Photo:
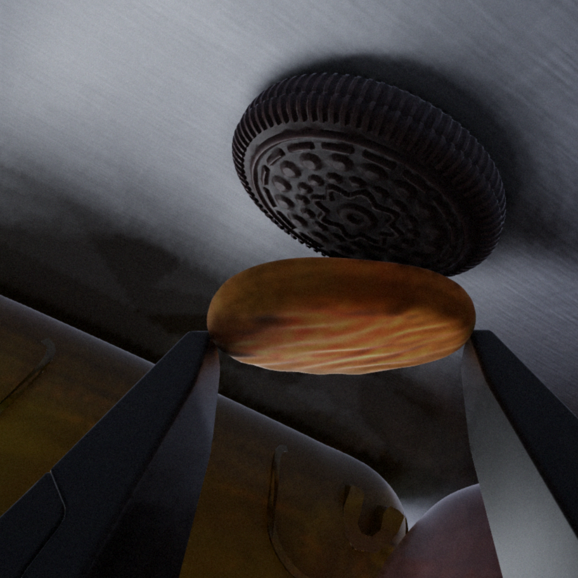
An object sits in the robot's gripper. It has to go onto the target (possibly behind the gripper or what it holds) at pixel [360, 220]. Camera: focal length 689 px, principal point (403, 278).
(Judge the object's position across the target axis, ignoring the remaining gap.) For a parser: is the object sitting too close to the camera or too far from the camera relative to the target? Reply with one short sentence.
It is too far from the camera.

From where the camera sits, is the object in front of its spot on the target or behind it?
behind

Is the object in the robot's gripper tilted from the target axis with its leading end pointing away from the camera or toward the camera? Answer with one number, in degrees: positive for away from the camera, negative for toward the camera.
-1

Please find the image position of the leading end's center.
(341, 304)

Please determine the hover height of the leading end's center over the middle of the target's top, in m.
0.0091

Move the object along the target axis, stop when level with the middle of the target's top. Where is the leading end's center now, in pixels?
(359, 258)

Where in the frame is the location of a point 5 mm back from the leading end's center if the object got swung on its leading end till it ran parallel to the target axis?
(330, 331)

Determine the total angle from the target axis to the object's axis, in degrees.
21
